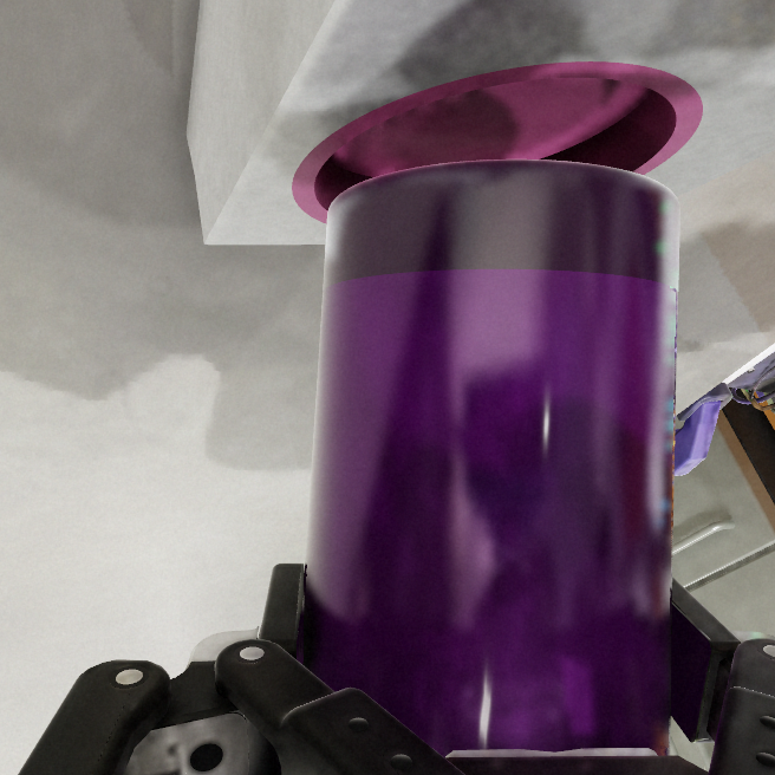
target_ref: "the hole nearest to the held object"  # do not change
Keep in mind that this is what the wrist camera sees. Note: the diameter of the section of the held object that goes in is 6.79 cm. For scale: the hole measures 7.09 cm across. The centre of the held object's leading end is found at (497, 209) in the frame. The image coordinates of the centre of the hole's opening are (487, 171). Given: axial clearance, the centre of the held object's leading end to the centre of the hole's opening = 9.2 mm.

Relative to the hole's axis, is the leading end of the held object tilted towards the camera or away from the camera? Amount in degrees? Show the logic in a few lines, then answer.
If it were straight, the held object would be seen about 73° from end-on
It's seen about 76° from end-on
Its back end leans 76 - 73 = 3° away from the camera, so its leading end points towards the camera
So: Towards, 3 degrees
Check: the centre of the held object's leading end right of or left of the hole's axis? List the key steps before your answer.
Leading end at (497, 209), hole at (487, 171)
Gap along the axis ≈ 9.2 mm
Pushed straight in, it lands at (492, 162)
Its miss has a component of 5.3 px right
Scale that way ≈ 5.13 px/mm
Offset = 5.3 / 5.13 = 1.0 mm
So: Right
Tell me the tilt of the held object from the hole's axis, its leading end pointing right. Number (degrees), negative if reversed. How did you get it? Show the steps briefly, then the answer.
Leading end at (497, 209)
50 mm back along its center line: (485, 461)
If it were straight, that would be at (526, 461)
The difference has a component of 40.9 px left
At about 4.99 px/mm, that's 40.9 / 4.99 = 8.2 mm
Its back end leans asin(8.2 / 50) = 9° that way, so its leading end points right
So: 9
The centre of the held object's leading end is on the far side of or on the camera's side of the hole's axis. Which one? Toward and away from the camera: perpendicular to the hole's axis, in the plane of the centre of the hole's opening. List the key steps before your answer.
Leading end at (497, 209), hole at (487, 171)
Gap along the axis ≈ 9.2 mm
Pushed straight in, it lands at (492, 162)
Its miss has a component of 7.7 px towards the camera
Scale that way ≈ 1.83 px/mm
Offset = 7.7 / 1.83 = 4.2 mm
So: Camera's side
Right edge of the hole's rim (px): (672, 134)
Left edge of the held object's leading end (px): (334, 213)
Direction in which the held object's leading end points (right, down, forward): [0.03, -0.99, -0.13]
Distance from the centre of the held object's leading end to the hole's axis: 4.3 mm
